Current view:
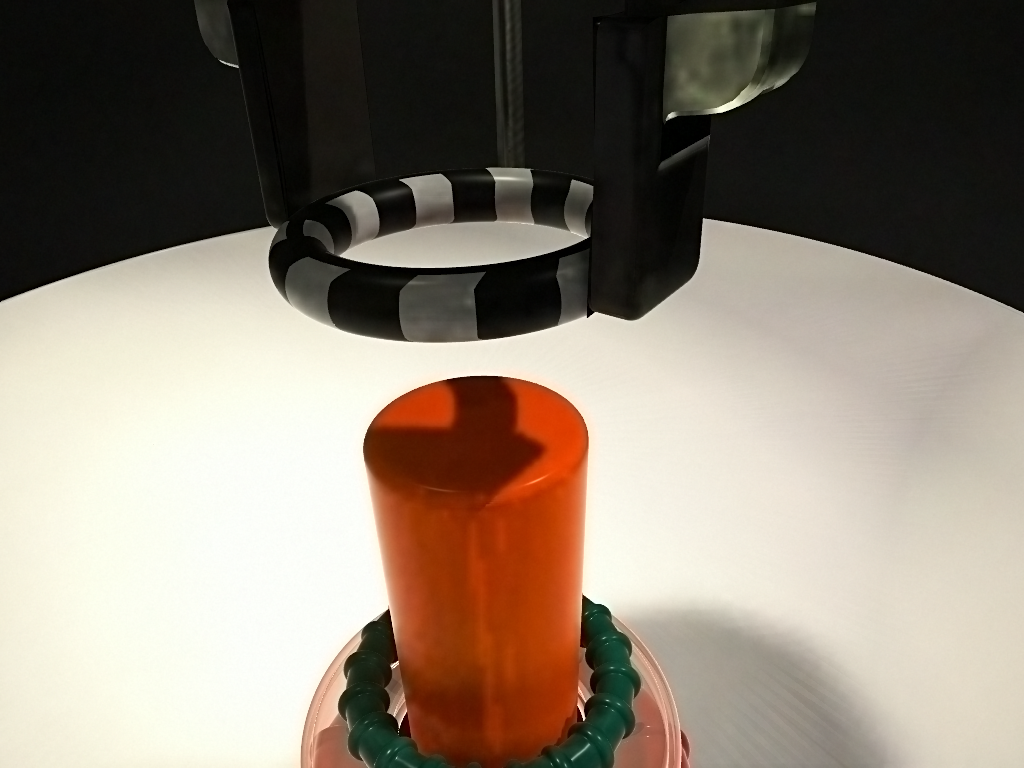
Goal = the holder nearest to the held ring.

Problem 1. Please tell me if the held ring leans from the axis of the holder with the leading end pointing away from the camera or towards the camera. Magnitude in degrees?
0 degrees
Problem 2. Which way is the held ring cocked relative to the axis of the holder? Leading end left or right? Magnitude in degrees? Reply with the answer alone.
Right, 1 degree
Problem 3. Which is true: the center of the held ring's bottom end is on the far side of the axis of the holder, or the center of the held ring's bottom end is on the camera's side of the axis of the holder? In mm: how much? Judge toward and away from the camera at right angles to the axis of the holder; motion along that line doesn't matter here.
Far side, 2.2 mm
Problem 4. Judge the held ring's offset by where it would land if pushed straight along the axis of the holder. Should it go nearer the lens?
Yes
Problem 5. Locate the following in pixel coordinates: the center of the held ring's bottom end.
(464, 271)
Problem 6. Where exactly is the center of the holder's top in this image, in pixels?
(474, 423)
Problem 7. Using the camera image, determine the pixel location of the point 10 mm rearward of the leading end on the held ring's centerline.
(460, 211)
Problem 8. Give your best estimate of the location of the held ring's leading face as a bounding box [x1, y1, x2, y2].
[286, 215, 641, 351]
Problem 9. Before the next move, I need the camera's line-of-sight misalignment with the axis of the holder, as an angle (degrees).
57 degrees
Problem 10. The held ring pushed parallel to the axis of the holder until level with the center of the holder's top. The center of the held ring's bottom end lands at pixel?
(473, 416)
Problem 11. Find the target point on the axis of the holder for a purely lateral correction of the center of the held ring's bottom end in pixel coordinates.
(465, 276)
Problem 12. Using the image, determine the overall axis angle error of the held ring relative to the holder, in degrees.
1 degree
